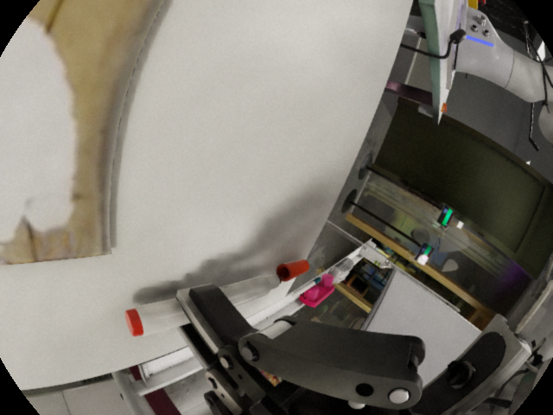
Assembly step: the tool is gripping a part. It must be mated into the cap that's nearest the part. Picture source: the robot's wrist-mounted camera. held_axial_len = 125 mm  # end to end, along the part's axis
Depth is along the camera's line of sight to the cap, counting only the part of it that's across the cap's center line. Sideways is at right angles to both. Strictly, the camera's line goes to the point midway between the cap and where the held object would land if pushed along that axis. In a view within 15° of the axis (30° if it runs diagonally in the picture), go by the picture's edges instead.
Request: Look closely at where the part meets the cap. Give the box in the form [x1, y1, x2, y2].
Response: [250, 230, 350, 330]
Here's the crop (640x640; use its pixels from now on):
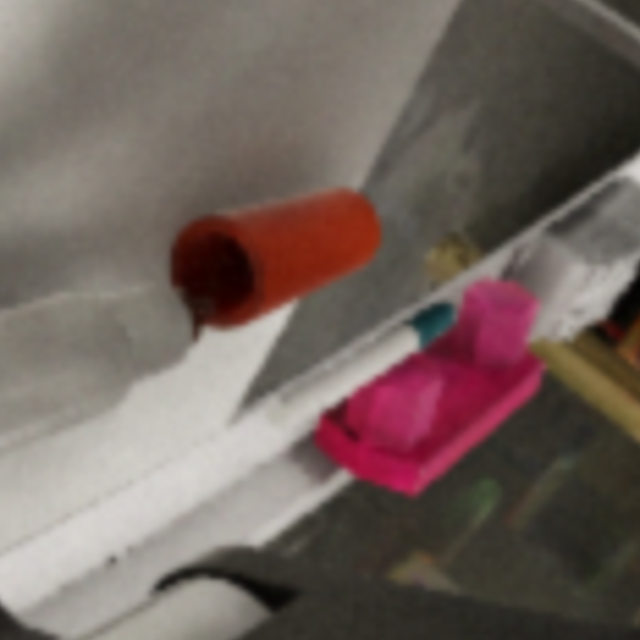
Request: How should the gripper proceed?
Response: Shift the part 3.8 mm toward the top of the picture and 4.3 mm to the far side. Then push it straight in.
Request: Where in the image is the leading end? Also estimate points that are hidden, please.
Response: x=214, y=304
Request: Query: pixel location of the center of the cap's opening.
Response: x=215, y=274
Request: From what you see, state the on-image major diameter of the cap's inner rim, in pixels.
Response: 86
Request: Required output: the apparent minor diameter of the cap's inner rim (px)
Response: 70
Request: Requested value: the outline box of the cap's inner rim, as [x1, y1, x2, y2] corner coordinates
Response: [180, 231, 251, 315]
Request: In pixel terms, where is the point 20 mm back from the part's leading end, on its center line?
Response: x=119, y=340
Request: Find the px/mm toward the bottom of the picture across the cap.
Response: 7.2
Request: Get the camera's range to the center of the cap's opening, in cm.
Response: 19.3 cm
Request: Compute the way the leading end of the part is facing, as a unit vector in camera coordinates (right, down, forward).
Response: [0.59, 0.04, 0.80]
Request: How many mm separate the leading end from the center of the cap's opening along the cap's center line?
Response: 8.2 mm
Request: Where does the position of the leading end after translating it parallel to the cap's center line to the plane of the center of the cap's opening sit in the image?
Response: x=248, y=291
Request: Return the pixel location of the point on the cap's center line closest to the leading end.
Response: x=180, y=285
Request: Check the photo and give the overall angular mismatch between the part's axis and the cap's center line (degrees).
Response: 1
